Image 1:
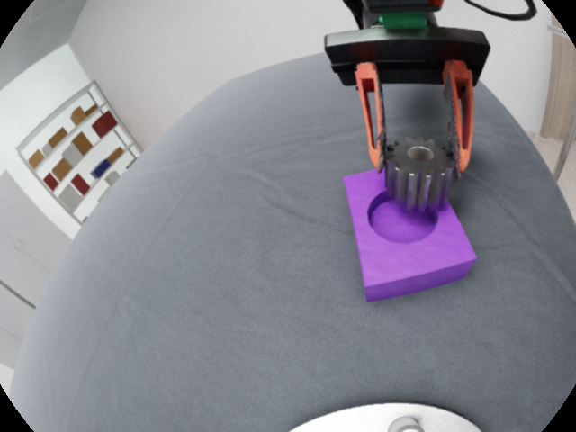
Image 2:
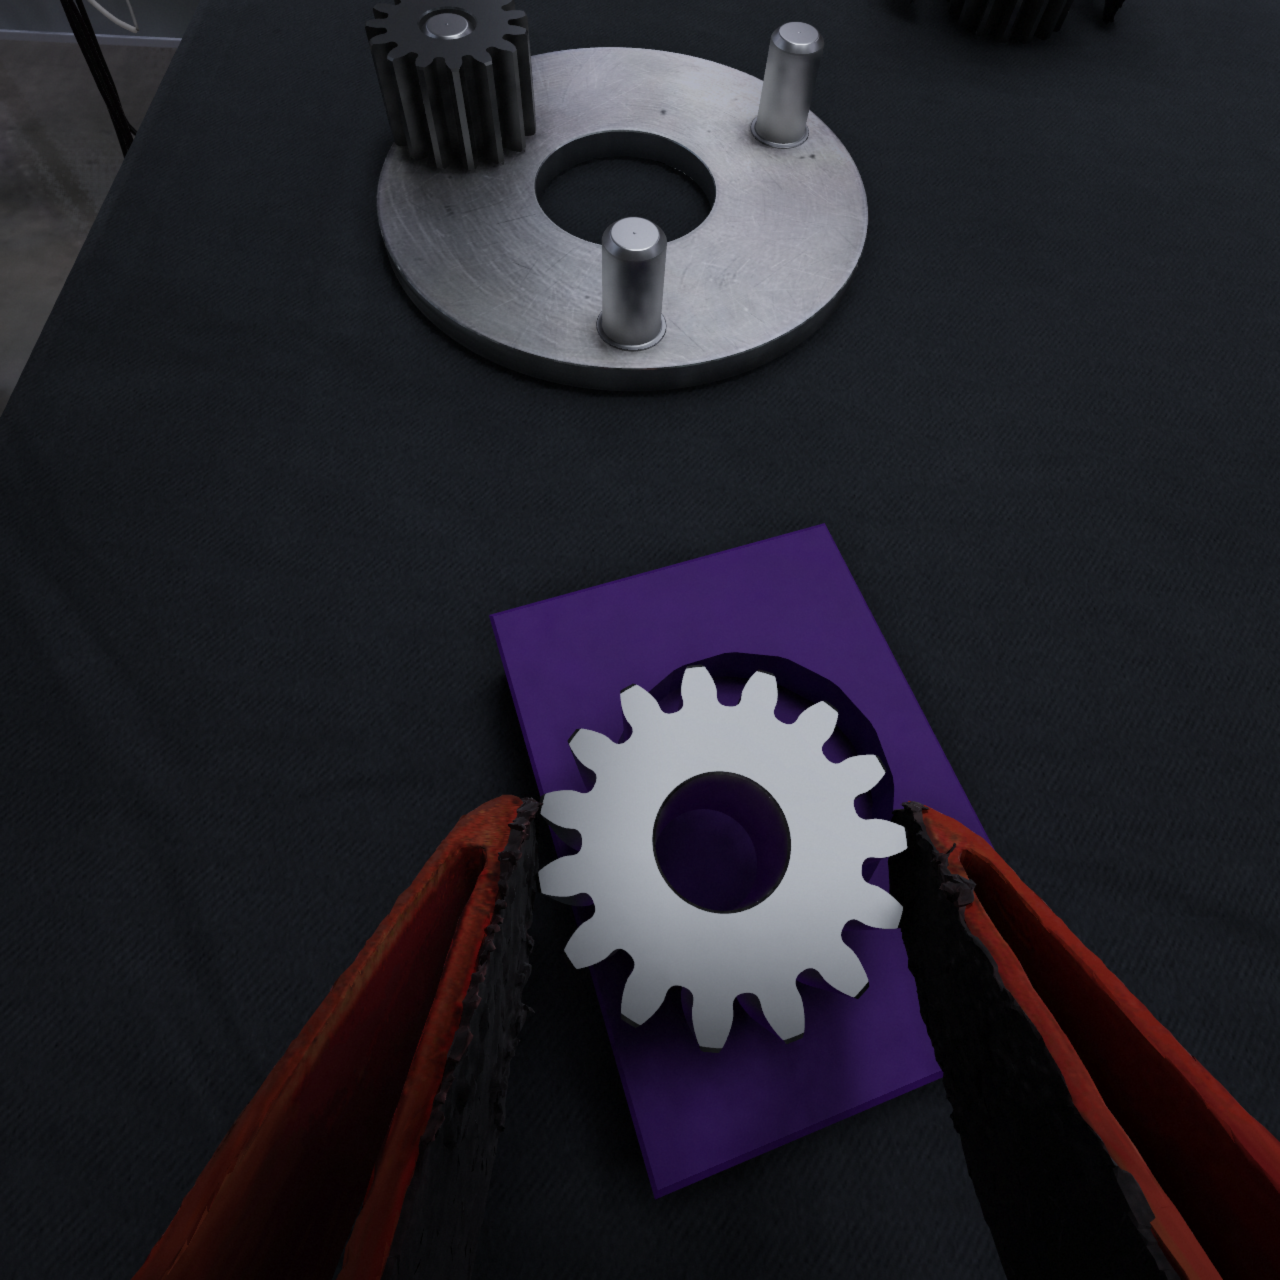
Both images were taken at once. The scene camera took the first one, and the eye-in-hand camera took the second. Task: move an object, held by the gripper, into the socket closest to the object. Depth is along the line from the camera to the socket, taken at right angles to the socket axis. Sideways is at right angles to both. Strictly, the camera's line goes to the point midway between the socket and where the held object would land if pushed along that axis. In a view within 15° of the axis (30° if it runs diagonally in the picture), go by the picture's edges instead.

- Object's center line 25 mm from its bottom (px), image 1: (420, 154)
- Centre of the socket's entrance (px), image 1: (402, 212)
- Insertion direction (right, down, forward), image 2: [-0.04, 0.43, 0.90]
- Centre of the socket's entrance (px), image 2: (753, 781)
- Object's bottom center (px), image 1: (417, 188)
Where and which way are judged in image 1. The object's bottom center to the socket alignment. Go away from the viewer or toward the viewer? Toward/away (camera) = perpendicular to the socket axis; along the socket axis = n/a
Toward
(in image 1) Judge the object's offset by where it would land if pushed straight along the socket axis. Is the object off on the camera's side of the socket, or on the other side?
the other side
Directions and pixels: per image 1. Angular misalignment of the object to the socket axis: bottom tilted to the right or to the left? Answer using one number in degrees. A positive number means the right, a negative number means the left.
-2
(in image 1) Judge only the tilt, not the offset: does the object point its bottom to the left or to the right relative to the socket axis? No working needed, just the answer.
Left
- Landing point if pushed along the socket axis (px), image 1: (416, 196)
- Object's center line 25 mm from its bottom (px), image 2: (721, 840)
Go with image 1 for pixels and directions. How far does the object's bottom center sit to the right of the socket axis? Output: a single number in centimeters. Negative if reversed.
0.85
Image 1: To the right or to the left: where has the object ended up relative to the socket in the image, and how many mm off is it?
To the right, 8.5 mm
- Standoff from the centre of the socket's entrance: 0.76 cm
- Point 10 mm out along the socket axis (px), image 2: (765, 764)
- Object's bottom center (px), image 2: (704, 862)
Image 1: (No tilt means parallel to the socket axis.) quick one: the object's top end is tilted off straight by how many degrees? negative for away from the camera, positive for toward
-4°
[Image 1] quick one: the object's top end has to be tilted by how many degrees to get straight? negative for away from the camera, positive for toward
+4°
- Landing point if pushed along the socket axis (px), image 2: (698, 869)
